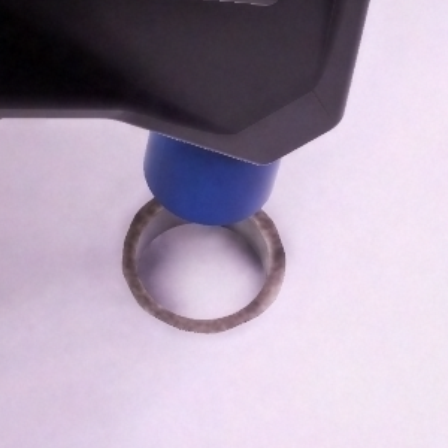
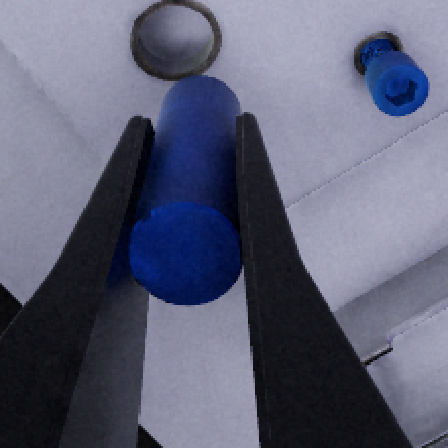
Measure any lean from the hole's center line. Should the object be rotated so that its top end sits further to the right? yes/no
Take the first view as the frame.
no
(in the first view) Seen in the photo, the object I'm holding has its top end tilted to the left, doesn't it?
No
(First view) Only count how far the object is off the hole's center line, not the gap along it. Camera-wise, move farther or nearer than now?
Farther
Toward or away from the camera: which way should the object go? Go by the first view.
Away from the camera
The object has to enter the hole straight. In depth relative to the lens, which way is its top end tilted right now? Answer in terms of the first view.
Away from the lens
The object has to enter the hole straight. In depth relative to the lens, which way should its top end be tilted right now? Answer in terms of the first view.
Toward the lens
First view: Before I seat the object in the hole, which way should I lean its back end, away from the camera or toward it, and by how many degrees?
Toward the camera, by 7 degrees.
